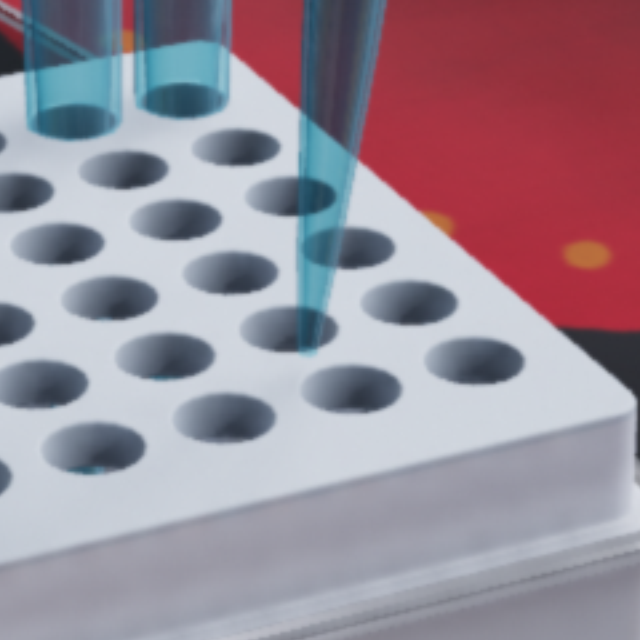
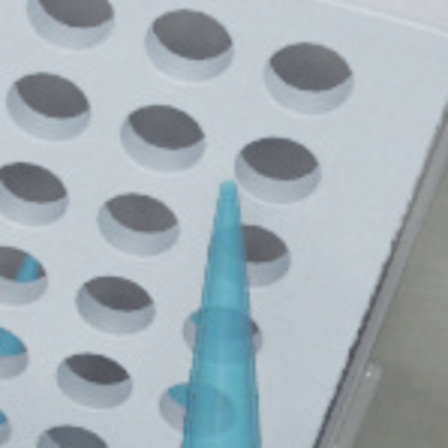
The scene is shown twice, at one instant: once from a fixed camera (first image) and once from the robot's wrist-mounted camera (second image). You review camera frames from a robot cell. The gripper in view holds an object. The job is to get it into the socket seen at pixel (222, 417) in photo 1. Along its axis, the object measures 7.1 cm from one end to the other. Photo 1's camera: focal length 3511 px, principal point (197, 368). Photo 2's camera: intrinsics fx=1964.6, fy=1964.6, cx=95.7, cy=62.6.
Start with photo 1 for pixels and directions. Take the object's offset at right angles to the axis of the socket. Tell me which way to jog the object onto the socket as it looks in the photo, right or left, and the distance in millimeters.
Left, 6.3 millimeters

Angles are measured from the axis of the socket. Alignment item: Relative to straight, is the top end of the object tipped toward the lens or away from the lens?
The top end is tipped 5° toward the lens.

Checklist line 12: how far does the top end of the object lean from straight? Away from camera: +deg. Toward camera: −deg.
-5°

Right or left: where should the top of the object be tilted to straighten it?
left

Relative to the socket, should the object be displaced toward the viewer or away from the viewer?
Toward the viewer

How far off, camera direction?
7.3 mm too far from the camera.
